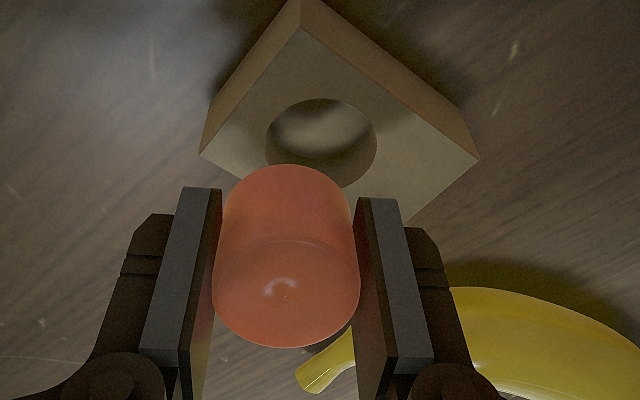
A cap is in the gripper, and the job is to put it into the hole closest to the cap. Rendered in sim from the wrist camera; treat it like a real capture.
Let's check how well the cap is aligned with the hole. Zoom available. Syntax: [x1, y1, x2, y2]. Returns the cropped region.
[110, 20, 490, 400]
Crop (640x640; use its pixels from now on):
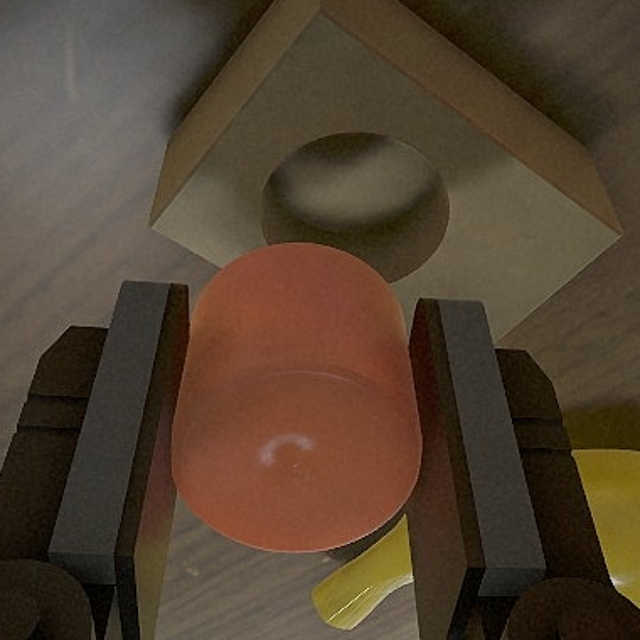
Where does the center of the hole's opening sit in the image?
(354, 216)
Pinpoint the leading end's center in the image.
(298, 337)
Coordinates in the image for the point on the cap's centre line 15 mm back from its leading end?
(297, 408)
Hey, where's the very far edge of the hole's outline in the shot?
(353, 289)
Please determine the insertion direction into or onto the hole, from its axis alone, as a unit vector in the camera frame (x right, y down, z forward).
[-0.03, -0.64, 0.77]
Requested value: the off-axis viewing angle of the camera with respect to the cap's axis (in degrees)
32
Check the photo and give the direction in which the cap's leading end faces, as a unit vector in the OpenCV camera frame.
[-0.04, -0.50, 0.86]
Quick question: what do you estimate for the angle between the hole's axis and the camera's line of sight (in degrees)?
35
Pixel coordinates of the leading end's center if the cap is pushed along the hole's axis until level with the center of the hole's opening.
(301, 220)
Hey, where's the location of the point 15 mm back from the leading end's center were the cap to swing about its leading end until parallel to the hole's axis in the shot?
(296, 425)
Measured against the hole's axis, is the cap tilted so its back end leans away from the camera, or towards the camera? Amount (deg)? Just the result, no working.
10 degrees towards
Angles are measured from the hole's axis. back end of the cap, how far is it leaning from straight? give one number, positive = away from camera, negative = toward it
-10°
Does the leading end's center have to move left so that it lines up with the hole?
No
